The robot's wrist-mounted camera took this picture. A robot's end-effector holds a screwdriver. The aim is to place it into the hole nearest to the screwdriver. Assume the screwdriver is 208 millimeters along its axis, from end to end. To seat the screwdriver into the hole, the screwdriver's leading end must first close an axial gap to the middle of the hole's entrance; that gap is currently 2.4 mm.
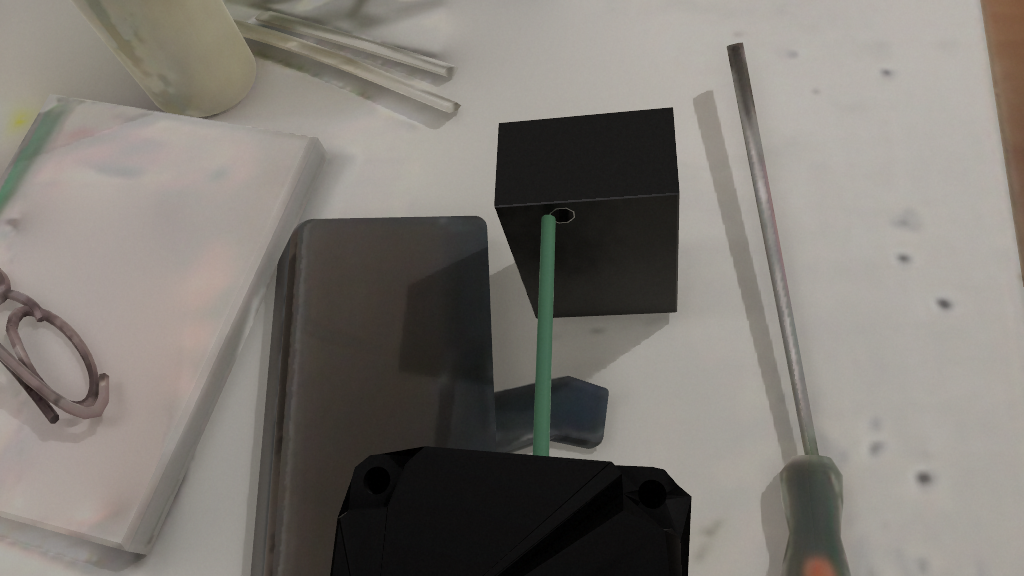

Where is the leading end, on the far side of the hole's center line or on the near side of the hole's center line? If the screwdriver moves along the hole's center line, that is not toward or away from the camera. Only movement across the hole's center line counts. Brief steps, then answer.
Leading end at x=548, y=218, hole at x=562, y=215
Gap along the axis ≈ 2.4 mm
Pushed straight in, it lands at x=548, y=212
Its miss has a component of 3.2 px to the near side
Scale that way ≈ 1.66 px/mm
Offset = 3.2 / 1.66 = 1.9 mm
=> Near side
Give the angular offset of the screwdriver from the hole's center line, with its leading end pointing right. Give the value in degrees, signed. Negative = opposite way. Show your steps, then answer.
Leading end at x=548, y=218
50 mm back along its center line: x=544, y=361
If it were straight, that would be at x=546, y=364
The difference has a component of 2.4 px left
At about 3.44 px/mm, that's 2.4 / 3.44 = 0.7 mm
Its tail end leans asin(0.7 / 50) = 1° that way, so its leading end points right
=> 1
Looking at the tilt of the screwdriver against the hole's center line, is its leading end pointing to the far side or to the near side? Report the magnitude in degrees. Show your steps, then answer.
Leading end at x=548, y=218
50 mm back along its center line: x=544, y=361
If it were straight, that would be at x=546, y=364
The difference has a component of 2.7 px to the near side
At about 1.25 px/mm, that's 2.7 / 1.25 = 2.2 mm
Its tail end leans asin(2.2 / 50) = 3° that way, so its leading end points to the far side
=> Far side, 3°
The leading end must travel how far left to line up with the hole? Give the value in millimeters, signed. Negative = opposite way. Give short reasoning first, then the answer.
Leading end at x=548, y=218, hole at x=562, y=215
Gap along the axis ≈ 2.4 mm
Pushed straight in, it lands at x=548, y=212
Its miss has a component of 13.7 px left
Scale that way ≈ 3.09 px/mm
Offset = 13.7 / 3.09 = 4.4 mm
=> -4.4
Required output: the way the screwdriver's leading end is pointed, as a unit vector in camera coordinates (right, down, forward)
[0.05, -0.87, 0.49]
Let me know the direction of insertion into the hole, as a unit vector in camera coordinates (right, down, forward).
[0.04, -0.89, 0.45]
